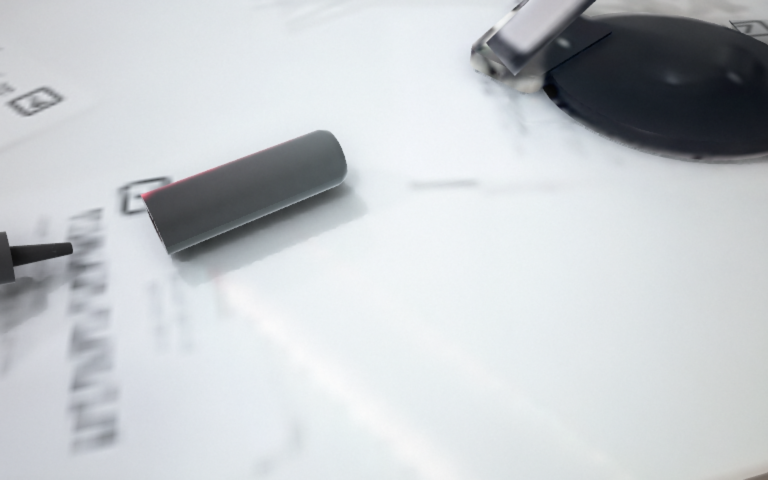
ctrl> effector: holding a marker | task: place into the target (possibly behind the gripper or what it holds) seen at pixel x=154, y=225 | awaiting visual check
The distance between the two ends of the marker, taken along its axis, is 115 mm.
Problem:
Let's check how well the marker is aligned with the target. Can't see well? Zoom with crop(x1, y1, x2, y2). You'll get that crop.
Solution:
crop(20, 140, 210, 330)
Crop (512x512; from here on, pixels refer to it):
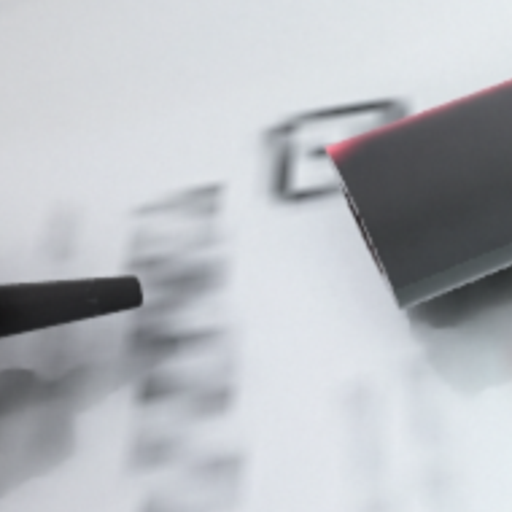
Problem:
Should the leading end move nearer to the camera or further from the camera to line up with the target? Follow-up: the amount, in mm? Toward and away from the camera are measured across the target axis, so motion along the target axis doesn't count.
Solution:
Can't tell exactly from this view: probably between 27.0 mm nearer and 2.0 mm nearer. A closer look or another angle would help.
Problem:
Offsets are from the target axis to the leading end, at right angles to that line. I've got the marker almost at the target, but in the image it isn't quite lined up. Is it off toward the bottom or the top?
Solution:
top
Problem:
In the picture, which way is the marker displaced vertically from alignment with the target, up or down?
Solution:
Up
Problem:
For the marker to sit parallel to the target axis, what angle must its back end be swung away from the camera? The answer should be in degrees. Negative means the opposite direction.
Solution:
12
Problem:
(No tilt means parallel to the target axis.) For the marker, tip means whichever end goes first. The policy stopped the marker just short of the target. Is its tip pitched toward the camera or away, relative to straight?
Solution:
Its tip is pitched away from the camera.
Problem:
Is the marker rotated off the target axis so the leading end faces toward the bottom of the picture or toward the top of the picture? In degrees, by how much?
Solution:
down, 14 degrees
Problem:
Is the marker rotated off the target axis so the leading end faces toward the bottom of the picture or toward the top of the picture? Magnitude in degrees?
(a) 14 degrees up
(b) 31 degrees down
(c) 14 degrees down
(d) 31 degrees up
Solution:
c
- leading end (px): (140, 290)
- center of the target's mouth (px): (362, 229)
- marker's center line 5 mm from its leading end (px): (75, 300)
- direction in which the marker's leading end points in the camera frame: [0.80, -0.15, 0.58]
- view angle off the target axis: 88 degrees
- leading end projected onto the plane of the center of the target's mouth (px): (349, 210)
